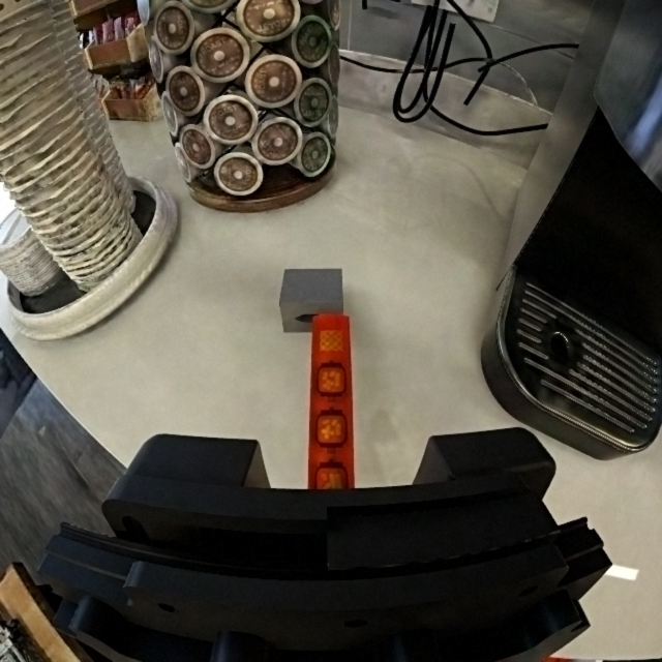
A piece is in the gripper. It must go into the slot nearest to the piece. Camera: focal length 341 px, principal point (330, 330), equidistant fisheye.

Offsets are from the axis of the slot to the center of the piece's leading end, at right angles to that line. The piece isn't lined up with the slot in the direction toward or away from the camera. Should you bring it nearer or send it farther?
Farther
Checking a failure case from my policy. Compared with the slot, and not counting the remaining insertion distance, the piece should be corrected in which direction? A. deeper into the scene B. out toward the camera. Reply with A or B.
A
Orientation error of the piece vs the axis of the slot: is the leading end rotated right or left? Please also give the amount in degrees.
Left, 0.6 degrees
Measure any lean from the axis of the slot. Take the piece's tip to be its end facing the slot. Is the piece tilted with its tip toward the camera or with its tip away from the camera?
It's tilted 10.4° with its tip toward the camera.
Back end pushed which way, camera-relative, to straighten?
Toward the camera.
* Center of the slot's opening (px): (313, 318)
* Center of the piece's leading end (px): (330, 316)
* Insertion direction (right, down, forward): [0.00, -0.73, 0.69]
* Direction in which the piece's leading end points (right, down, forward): [0.00, -0.84, 0.54]
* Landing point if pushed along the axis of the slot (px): (330, 307)
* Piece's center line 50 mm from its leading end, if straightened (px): (330, 384)
